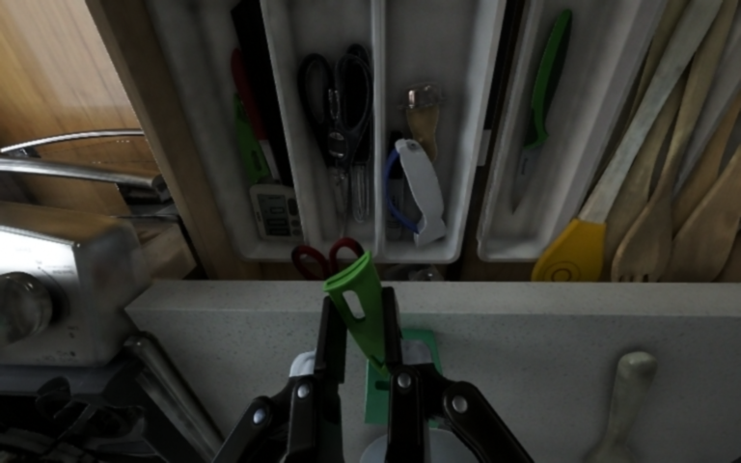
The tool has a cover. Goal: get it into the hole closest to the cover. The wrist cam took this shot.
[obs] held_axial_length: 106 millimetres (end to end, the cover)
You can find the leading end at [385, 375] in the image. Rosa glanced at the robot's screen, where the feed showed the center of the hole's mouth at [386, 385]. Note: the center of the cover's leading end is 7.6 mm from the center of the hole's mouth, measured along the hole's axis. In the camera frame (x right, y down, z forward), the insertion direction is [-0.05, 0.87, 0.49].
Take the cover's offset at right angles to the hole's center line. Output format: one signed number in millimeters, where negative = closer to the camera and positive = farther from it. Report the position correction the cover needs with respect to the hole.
-2
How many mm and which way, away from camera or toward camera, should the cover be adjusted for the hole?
2 mm toward the camera.
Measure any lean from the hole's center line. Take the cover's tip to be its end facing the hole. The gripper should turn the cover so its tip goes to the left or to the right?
So the tip goes to the left.
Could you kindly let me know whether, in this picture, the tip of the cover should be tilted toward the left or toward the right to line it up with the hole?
The tip should be tilted toward the left.
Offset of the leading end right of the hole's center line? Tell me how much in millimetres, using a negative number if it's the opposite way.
-1
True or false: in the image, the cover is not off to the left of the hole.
False
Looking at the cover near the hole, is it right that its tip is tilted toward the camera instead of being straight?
No
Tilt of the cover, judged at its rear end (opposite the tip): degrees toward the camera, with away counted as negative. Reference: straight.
6°
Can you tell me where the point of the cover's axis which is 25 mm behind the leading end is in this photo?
[379, 355]
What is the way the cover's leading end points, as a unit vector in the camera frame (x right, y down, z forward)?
[0.19, 0.83, 0.53]
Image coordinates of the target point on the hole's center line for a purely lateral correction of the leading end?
[387, 379]
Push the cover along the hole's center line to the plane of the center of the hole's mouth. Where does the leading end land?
[384, 381]
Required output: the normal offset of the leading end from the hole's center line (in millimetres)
3
